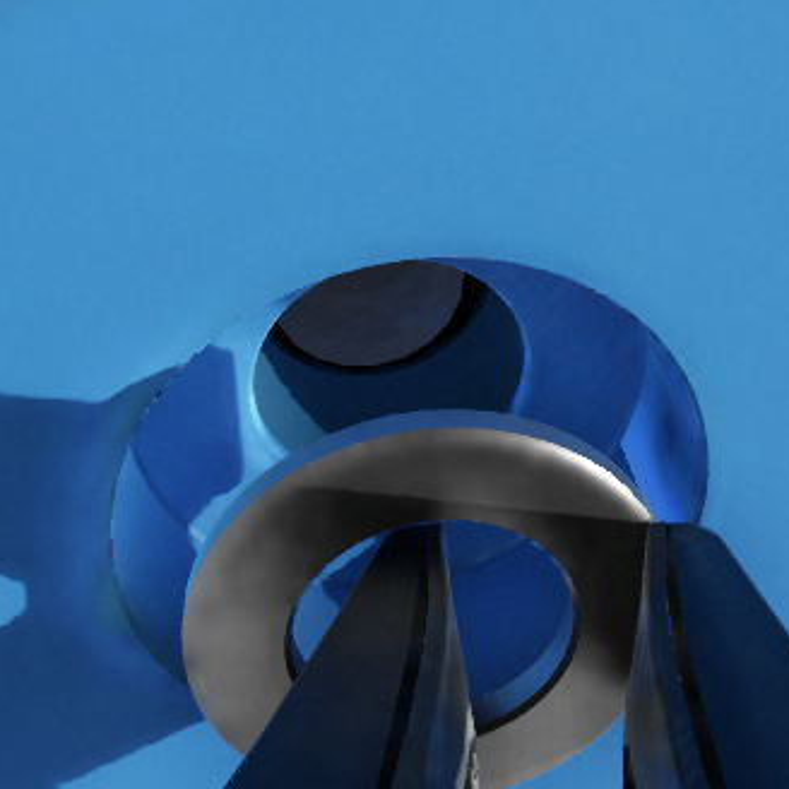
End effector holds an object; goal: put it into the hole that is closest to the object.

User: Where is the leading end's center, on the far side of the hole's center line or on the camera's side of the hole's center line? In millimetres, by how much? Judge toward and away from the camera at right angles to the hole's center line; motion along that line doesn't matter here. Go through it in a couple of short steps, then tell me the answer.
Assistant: Leading end at (430, 603), hole at (419, 516)
Gap along the axis ≈ 8.3 mm
Pushed straight in, it lands at (413, 512)
Its miss has a component of 5.4 px towards the camera
Scale that way ≈ 11.59 px/mm
Offset = 5.4 / 11.59 = 0.5 mm
So: camera's side, 0.5 mm

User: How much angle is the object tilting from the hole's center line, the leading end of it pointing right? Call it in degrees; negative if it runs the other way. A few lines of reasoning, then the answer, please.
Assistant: Leading end at (430, 603)
10 mm back along its center line: (445, 734)
If it were straight, that would be at (455, 734)
The difference has a component of 10.1 px left
At about 17.99 px/mm, that's 10.1 / 17.99 = 0.6 mm
Its rear end leans asin(0.6 / 10) = 3° that way, so its leading end points right
So: +3

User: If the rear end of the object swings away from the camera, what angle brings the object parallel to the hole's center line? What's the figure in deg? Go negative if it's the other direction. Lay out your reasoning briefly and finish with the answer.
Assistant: If it were straight, the object would be seen about 45° from end-on
It's seen about 44° from end-on
Its rear end leans 45 - 44 = 1° towards the camera, so its leading end points away from the camera
So: +1

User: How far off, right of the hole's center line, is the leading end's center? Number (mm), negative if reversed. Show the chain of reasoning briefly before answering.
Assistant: Leading end at (430, 603), hole at (419, 516)
Gap along the axis ≈ 8.3 mm
Pushed straight in, it lands at (413, 512)
Its miss has a component of 5.4 px left
Scale that way ≈ 15.06 px/mm
Offset = 5.4 / 15.06 = 0.4 mm
So: -0.4

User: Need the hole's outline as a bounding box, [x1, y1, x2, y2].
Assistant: [112, 261, 705, 738]

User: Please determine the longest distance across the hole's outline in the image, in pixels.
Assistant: 599 px

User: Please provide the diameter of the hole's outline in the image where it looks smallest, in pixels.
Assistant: 459 px

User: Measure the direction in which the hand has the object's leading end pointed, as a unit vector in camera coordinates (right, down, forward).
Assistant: [-0.15, -0.39, 0.91]

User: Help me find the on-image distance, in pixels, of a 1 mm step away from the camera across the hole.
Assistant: 11.6

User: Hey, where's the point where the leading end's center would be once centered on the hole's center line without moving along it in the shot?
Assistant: (437, 607)

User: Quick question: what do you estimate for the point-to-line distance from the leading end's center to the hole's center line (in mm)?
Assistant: 0.6 mm
